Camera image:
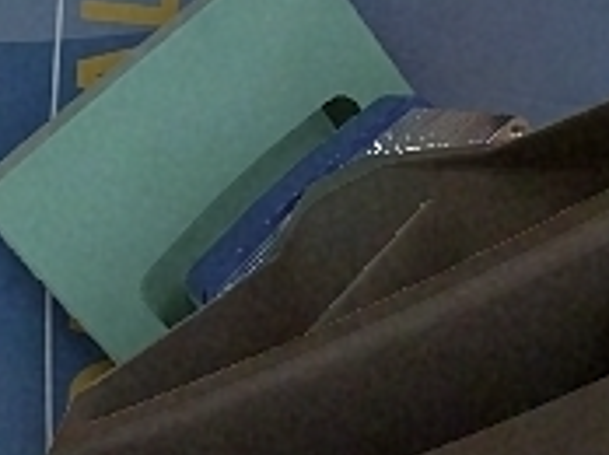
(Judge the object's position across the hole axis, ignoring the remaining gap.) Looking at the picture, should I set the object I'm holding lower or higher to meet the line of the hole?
lower
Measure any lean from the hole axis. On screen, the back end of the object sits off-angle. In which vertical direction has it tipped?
Down
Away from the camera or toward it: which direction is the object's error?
Away from the camera.
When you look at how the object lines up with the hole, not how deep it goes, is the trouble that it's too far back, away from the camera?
Yes
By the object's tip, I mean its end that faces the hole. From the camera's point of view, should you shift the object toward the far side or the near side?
The near side
